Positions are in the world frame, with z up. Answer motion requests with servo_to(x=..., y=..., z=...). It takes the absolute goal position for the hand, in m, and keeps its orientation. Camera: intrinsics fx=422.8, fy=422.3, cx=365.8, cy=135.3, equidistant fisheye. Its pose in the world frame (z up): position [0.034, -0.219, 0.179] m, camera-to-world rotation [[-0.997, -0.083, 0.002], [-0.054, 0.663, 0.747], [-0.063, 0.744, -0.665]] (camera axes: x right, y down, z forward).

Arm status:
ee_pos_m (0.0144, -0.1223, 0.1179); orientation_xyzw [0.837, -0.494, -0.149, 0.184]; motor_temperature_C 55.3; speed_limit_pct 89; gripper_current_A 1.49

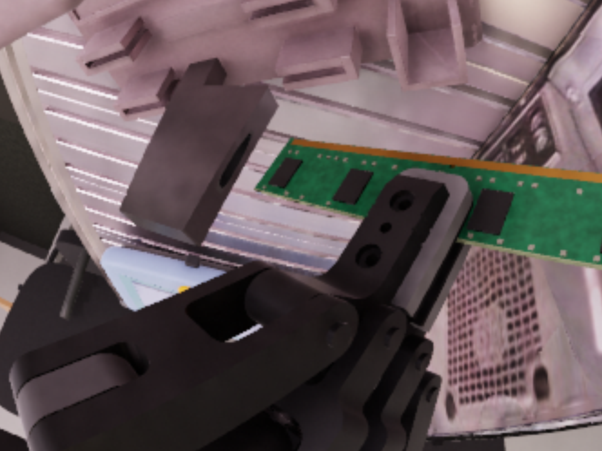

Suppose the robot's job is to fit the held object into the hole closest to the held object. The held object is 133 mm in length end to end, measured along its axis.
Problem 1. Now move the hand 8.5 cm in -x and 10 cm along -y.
servo_to(x=-0.0706, y=-0.2223, z=0.1179)
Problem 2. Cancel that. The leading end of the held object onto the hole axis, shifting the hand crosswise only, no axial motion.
servo_to(x=0.0135, y=-0.1205, z=0.1168)
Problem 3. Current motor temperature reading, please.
55.3 C
